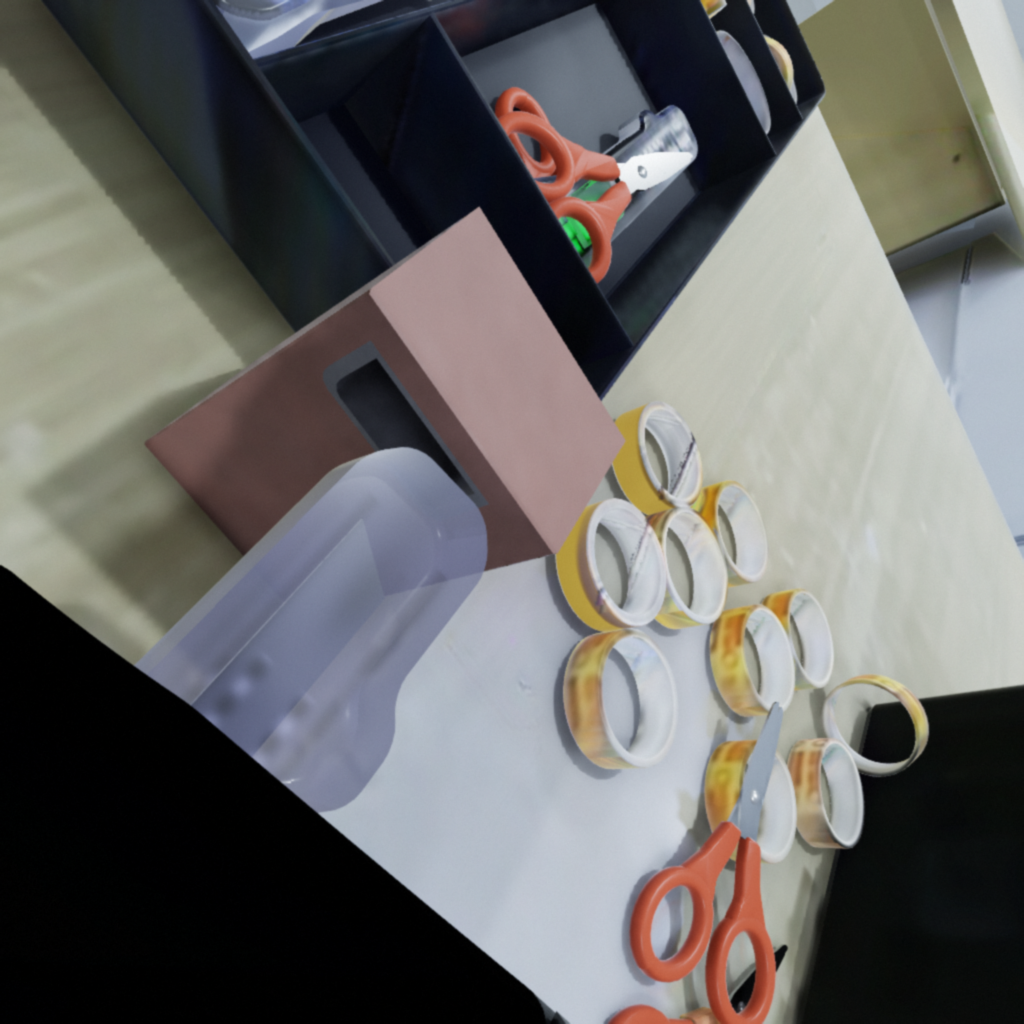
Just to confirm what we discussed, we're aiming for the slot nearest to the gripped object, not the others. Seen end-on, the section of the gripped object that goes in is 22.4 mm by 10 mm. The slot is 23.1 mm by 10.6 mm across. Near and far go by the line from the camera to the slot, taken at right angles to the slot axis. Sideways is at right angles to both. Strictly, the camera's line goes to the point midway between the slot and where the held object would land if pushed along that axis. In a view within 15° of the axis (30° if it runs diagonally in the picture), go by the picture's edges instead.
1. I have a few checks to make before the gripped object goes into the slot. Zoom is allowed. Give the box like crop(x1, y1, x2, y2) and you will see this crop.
crop(90, 180, 690, 780)
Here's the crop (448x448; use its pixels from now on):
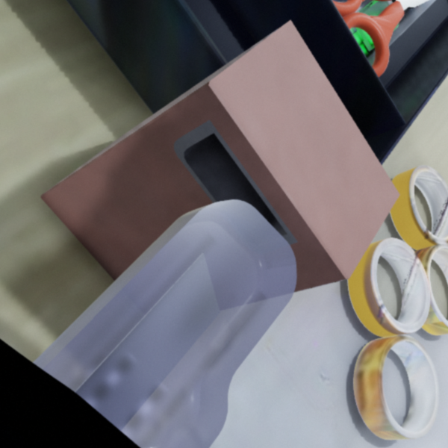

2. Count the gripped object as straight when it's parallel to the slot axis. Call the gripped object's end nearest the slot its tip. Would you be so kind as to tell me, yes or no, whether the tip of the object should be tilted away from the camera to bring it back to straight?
Yes

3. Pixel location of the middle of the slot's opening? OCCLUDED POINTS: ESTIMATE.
(233, 193)

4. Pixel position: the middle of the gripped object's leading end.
(260, 231)

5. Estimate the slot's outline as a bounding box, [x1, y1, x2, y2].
[179, 133, 287, 246]

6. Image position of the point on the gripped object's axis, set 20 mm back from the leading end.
(187, 314)

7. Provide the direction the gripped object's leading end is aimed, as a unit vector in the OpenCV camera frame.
[0.53, -0.68, 0.50]

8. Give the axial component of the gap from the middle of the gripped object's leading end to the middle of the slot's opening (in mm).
6.6

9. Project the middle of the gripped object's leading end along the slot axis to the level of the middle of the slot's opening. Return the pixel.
(277, 210)

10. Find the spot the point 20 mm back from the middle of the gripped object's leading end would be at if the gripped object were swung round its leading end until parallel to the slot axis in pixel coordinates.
(197, 306)

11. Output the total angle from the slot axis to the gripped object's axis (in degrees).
12.6

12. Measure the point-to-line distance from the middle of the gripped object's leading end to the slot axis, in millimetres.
9.4
